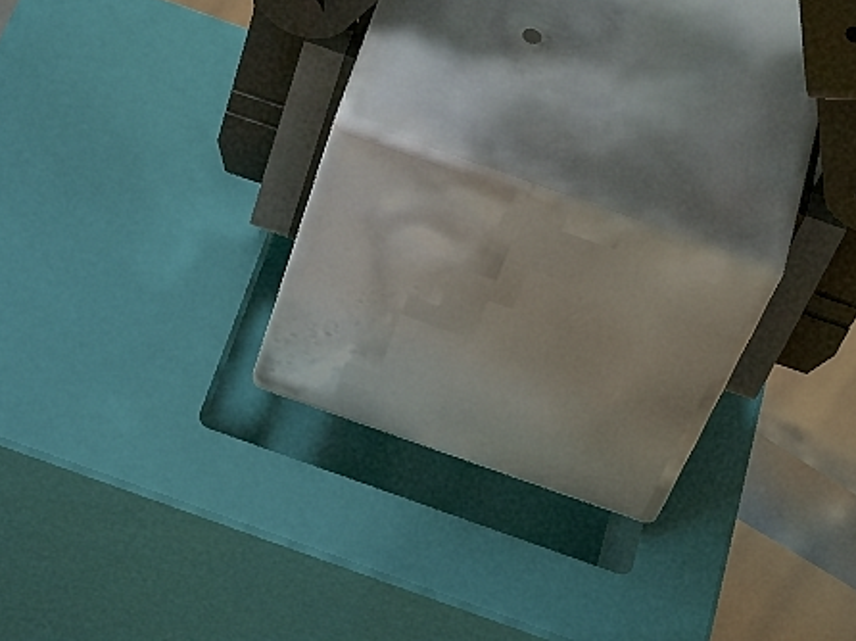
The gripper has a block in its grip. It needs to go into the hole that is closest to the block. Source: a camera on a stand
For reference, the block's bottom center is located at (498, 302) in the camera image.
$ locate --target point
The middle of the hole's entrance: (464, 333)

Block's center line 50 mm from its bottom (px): (600, 52)
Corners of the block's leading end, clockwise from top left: (356, 92), (728, 222), (652, 530), (247, 389)
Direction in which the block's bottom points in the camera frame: [-0.21, 0.62, 0.75]
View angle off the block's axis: 40 deg
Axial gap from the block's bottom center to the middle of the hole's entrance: 3.2 mm
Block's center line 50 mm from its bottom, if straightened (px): (605, 48)
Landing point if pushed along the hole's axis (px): (491, 316)
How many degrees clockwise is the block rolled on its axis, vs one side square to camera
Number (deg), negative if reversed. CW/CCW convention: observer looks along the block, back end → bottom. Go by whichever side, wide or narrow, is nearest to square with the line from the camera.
-4
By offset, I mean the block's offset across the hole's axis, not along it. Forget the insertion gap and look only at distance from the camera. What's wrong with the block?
Too far from the camera.
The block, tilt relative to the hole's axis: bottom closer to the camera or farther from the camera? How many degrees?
Farther, 1 deg
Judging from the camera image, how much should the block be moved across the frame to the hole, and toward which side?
2.5 mm toward the left
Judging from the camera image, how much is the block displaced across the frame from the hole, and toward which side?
2.5 mm toward the right
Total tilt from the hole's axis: 1 deg
